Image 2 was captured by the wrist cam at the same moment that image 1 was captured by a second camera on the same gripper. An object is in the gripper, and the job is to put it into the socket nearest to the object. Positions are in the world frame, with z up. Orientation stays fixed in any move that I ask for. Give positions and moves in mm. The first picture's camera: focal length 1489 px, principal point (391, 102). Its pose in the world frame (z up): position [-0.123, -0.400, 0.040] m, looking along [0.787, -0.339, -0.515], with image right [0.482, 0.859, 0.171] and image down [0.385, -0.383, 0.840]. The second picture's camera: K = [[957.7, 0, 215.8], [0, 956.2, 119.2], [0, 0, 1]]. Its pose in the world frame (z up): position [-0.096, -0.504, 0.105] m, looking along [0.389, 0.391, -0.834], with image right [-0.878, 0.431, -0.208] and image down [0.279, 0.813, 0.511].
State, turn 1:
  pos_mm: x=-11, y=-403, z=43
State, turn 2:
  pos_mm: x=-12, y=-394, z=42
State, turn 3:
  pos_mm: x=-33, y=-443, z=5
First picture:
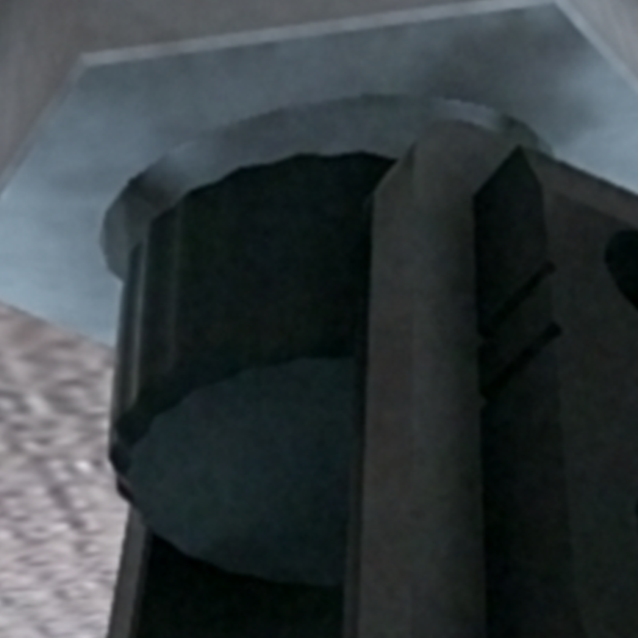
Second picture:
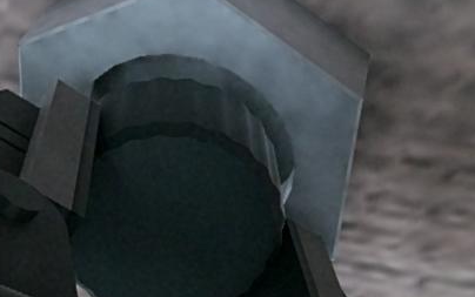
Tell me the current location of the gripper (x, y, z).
x=-33, y=-443, z=5
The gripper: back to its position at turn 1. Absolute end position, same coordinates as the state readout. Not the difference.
x=-11, y=-403, z=43
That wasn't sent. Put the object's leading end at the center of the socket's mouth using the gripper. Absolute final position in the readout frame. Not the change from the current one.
x=-33, y=-442, z=-1
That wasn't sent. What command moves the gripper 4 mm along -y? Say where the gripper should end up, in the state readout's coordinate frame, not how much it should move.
x=-33, y=-447, z=5
